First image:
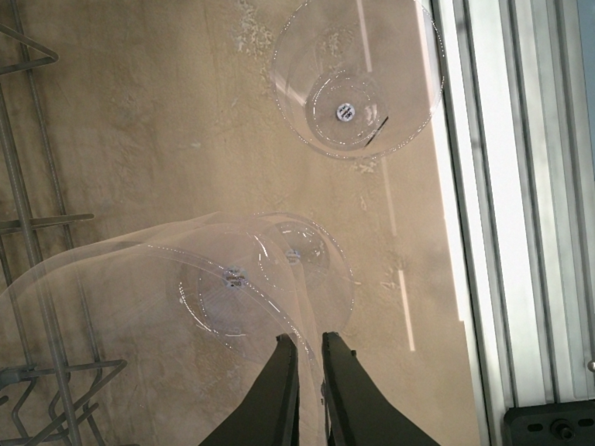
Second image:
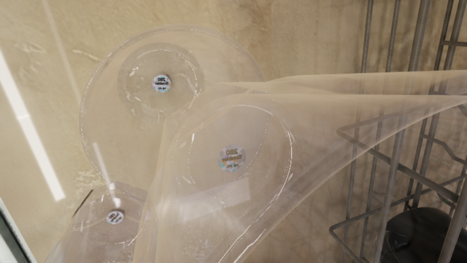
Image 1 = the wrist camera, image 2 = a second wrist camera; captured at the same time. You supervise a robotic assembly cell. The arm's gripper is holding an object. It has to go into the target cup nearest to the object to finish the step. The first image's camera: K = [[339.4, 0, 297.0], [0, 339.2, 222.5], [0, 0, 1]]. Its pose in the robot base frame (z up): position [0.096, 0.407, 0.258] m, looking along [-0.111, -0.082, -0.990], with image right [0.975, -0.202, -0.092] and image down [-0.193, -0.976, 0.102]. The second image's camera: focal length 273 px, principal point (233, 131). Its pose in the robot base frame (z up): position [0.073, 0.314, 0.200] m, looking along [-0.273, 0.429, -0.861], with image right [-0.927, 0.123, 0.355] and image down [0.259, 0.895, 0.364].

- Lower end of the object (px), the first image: (236, 275)
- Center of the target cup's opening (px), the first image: (273, 290)
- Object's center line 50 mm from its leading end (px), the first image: (203, 329)
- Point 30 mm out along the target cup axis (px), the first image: (262, 312)
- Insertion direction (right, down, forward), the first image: [0.09, -0.10, 0.99]
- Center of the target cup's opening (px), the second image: (187, 126)
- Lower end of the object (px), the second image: (229, 156)
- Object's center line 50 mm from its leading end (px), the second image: (288, 220)
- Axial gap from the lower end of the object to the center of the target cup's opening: 11 mm
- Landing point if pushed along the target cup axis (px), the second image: (221, 145)
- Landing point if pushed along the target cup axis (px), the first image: (242, 269)

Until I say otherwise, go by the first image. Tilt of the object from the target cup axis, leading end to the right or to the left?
Left

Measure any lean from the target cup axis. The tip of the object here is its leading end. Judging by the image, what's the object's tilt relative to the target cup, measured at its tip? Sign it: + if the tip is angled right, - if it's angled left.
-2.2°

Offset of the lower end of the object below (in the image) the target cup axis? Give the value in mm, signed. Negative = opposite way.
-11

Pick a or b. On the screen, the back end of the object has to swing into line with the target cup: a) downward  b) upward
b

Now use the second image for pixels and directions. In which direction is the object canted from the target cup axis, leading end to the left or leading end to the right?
Right

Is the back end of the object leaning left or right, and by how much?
Left, 1.8°
